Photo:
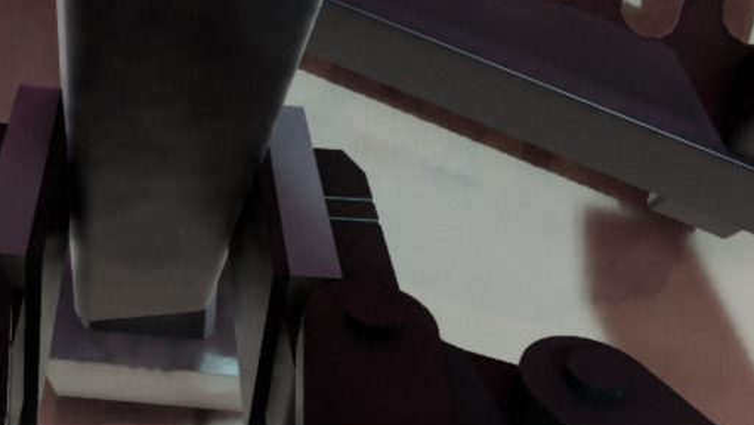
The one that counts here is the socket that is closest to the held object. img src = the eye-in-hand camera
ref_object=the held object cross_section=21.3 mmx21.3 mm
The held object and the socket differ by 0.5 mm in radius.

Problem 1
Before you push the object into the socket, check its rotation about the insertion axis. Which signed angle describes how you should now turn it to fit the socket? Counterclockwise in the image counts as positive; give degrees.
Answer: -10.8°
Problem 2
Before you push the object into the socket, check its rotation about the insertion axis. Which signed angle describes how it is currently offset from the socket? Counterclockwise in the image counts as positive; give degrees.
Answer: +10.8°
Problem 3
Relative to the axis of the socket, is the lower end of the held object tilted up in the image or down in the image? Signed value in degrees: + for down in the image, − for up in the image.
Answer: 4.2
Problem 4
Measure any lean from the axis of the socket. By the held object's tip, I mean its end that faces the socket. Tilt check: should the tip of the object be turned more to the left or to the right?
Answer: right
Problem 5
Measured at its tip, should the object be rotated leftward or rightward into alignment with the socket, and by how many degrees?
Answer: Rightward, 1.8°
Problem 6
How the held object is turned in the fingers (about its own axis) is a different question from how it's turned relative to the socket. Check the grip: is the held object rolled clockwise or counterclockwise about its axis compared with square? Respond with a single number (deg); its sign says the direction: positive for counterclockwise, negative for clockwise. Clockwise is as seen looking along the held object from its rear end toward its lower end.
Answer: 9.3
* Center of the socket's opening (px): x=152, y=268
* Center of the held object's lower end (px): x=137, y=251
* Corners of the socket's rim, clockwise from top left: x=93, y=199, x=222, y=211, x=213, y=340, x=78, y=328
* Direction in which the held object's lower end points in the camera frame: [-0.07, 0.38, 0.92]
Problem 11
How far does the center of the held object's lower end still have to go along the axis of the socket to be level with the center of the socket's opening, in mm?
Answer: Hard to tell from nearly end-on: probably 5 to 25 mm. A side view would settle it.
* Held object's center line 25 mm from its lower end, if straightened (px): x=139, y=208
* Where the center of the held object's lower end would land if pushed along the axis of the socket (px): x=137, y=266
